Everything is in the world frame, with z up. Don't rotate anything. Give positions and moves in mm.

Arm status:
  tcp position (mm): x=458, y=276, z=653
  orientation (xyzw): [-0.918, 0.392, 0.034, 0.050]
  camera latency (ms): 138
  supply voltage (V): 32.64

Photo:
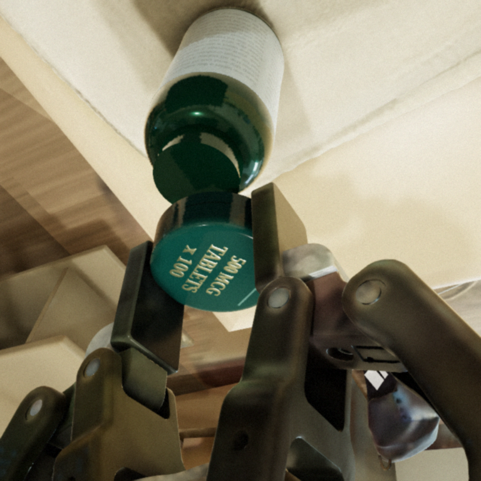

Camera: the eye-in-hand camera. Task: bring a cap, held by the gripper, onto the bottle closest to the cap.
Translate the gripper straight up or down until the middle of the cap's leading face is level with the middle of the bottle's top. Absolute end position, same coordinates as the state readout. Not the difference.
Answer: x=458, y=276, z=629

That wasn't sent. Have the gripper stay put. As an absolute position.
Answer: x=458, y=276, z=653

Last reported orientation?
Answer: [-0.918, 0.392, 0.034, 0.050]
